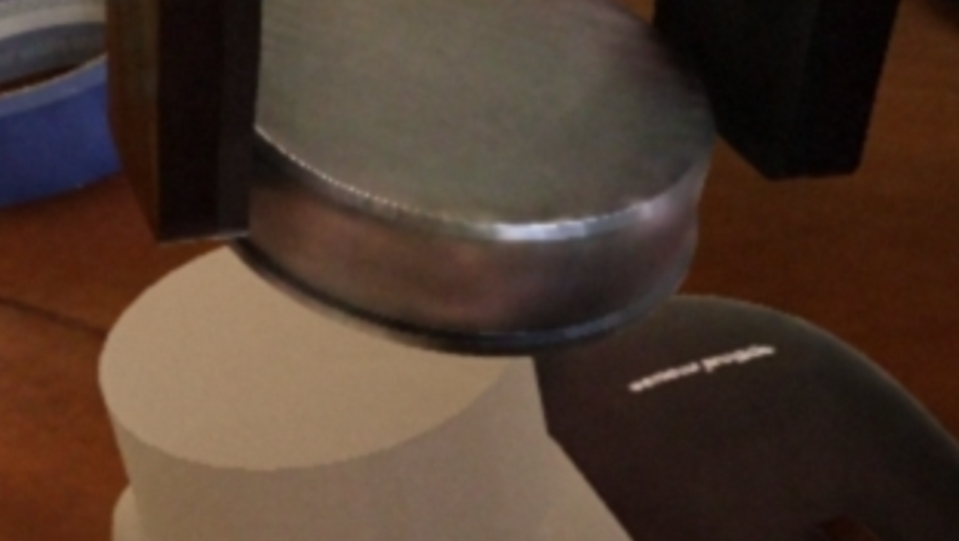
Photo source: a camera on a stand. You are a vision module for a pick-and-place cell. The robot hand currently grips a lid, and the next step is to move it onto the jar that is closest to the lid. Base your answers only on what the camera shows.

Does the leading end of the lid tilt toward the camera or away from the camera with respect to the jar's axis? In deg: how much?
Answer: Away, 12 degrees
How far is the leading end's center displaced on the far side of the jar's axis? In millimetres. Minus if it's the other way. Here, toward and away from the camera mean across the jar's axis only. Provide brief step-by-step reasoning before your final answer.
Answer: Leading end at (435, 179), jar at (302, 331)
Gap along the axis ≈ 8.9 mm
Pushed straight on, it lands at (452, 265)
Its miss has a component of 38.4 px away from the camera
Scale that way ≈ 5.97 px/mm
Offset = 38.4 / 5.97 = 6.4 mm
Answer: 6.4
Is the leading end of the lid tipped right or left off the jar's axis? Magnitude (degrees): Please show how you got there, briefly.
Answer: Leading end at (435, 179)
10 mm back along its center line: (453, 88)
If it were straight, that would be at (415, 79)
The difference has a component of 34.2 px right
At about 11.94 px/mm, that's 34.2 / 11.94 = 2.9 mm
Its upper end leans asin(2.9 / 10) = 17° that way, so its leading end points left
Answer: Left, 17 degrees
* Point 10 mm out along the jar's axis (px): (279, 234)
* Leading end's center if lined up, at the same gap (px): (281, 244)
